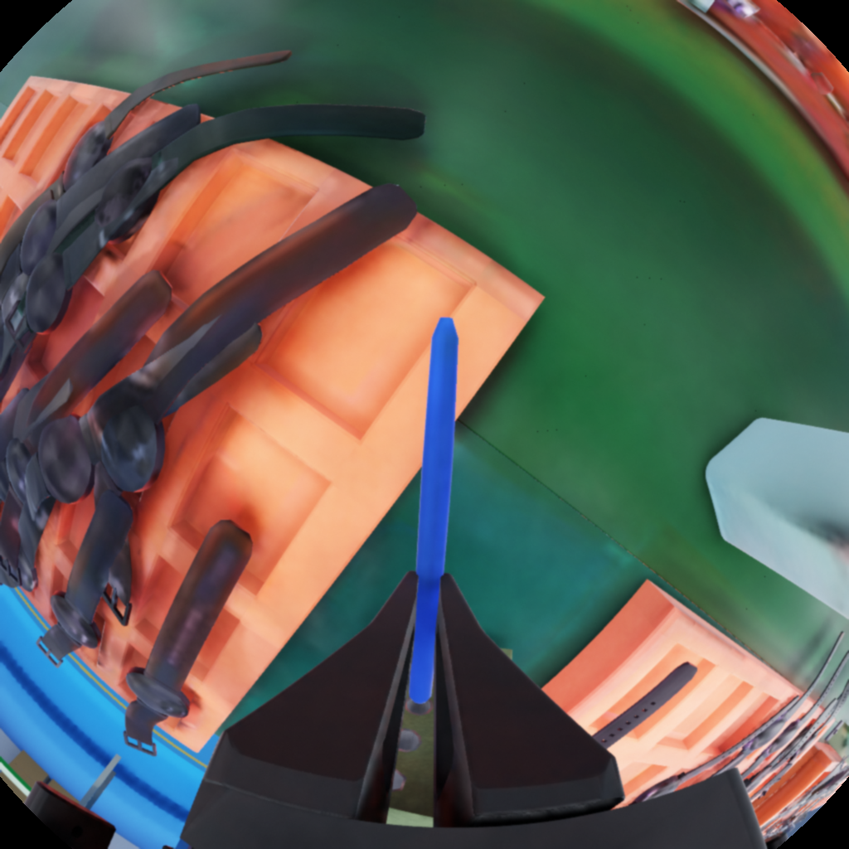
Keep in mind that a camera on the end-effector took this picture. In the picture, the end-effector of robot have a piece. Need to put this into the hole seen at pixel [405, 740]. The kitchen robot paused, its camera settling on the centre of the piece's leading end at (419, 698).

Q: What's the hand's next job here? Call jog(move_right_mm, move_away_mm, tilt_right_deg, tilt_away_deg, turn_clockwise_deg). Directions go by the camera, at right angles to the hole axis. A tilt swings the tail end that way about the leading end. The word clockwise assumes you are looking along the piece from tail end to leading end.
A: jog(-3.4, -9.2, 1, 2, 0)
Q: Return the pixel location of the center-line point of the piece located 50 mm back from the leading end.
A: (428, 586)
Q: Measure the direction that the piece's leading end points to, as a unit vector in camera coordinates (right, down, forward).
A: [-0.06, 0.99, 0.15]
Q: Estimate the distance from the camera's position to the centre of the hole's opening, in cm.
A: 15.1 cm
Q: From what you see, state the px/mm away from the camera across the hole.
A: 2.1
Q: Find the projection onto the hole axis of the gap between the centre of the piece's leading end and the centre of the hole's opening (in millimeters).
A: 15.2 mm
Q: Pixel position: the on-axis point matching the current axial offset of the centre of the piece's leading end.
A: (407, 716)
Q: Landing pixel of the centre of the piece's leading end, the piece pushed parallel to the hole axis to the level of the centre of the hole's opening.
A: (416, 722)
